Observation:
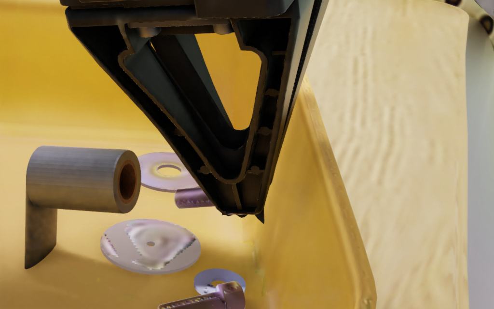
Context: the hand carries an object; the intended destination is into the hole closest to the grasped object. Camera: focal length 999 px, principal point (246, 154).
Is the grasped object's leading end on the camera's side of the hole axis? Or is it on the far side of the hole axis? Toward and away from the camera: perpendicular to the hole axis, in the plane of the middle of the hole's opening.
far side
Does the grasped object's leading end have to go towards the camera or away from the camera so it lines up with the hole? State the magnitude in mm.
towards, 10.6 mm
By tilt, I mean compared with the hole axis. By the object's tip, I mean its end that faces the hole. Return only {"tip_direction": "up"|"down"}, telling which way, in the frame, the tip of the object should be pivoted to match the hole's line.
{"tip_direction": "up"}
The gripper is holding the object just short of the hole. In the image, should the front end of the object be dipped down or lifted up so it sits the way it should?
up
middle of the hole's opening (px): (127, 181)
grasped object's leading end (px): (177, 198)
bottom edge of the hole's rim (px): (126, 199)
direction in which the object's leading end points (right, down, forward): [-0.93, 0.08, 0.37]
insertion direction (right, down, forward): [-0.94, -0.05, 0.33]
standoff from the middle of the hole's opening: 12.3 mm
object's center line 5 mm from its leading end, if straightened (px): (192, 199)
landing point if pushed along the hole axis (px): (141, 196)
